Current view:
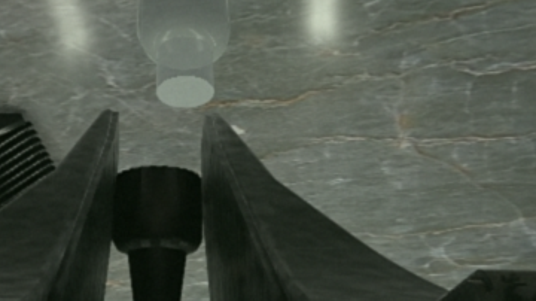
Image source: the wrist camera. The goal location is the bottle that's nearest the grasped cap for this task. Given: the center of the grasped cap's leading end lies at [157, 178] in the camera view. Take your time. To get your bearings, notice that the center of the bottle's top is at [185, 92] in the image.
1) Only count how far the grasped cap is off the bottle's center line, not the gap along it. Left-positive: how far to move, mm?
-5 mm
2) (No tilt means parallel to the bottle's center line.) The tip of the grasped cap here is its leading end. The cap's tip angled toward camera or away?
toward
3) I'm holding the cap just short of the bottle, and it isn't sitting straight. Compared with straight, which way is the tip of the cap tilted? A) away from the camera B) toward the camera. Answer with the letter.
B
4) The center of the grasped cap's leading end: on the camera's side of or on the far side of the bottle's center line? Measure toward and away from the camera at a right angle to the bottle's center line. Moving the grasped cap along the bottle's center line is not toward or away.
Camera's side
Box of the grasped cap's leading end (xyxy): [114, 165, 201, 190]
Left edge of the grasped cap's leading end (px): [114, 178]
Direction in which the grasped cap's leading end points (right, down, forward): [0.00, -0.86, 0.50]
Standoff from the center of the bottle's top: 23 mm
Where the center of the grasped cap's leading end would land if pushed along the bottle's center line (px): [158, 68]
